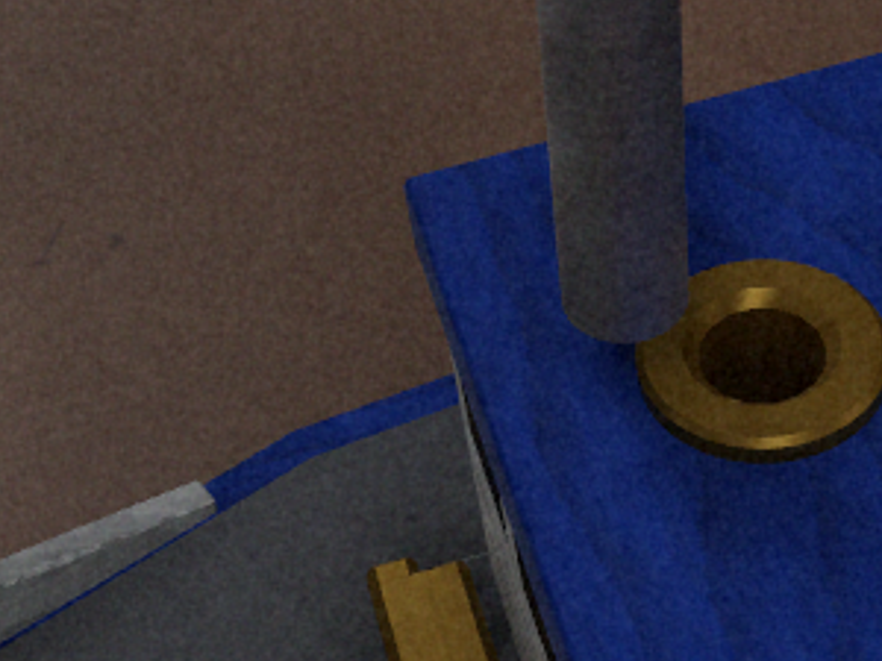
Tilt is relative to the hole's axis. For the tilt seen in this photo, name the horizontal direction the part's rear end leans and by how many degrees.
Right, 2.2°
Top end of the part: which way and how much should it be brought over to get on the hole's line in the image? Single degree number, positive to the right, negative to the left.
-2.2°
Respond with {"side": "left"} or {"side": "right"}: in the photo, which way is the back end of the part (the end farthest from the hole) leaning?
{"side": "right"}
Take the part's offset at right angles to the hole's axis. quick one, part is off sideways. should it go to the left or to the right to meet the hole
to the right
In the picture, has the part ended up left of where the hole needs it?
Yes
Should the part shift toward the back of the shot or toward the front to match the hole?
Toward the back
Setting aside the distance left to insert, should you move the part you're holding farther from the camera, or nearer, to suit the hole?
Farther
